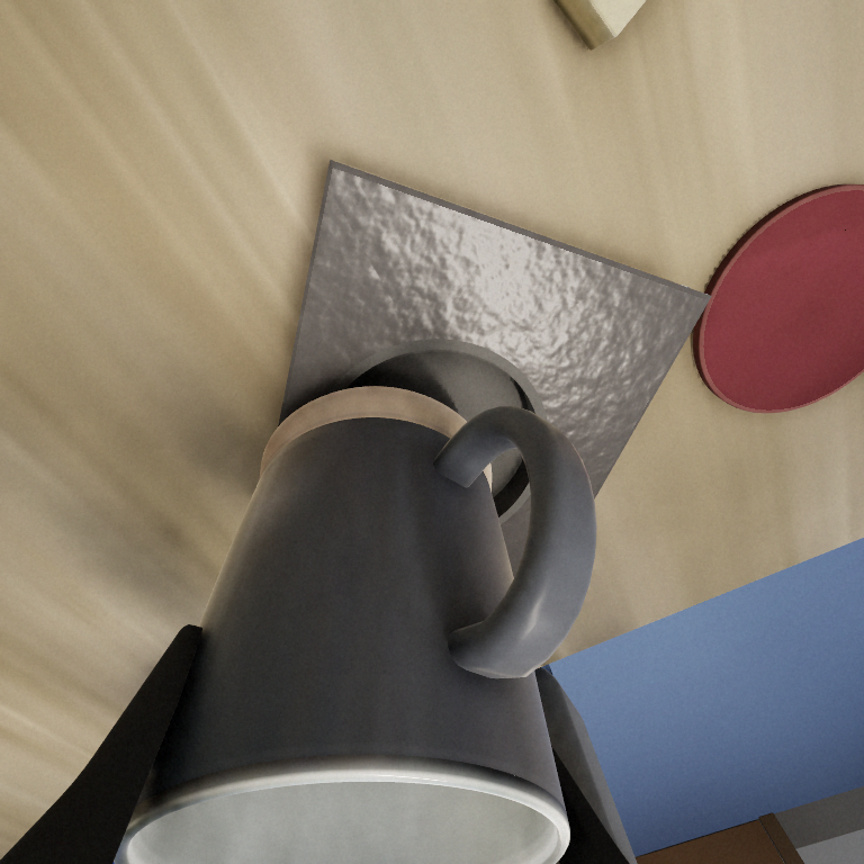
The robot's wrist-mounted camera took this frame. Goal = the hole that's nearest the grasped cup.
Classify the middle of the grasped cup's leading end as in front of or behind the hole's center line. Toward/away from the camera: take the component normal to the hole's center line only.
behind
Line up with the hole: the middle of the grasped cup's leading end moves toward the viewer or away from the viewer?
toward
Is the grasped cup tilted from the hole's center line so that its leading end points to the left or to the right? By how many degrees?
3.8 degrees right
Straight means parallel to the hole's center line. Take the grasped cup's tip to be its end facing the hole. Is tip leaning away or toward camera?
toward
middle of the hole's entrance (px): (431, 457)
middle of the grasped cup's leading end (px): (378, 481)
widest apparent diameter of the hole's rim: 223 px
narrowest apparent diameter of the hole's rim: 191 px
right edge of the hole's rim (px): (541, 446)
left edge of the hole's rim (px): (317, 469)
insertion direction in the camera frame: [-0.10, -0.48, 0.87]
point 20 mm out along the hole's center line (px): (437, 489)
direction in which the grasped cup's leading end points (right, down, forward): [-0.04, -0.59, 0.81]
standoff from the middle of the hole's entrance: 6.6 mm
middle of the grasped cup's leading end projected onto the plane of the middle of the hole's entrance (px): (378, 471)
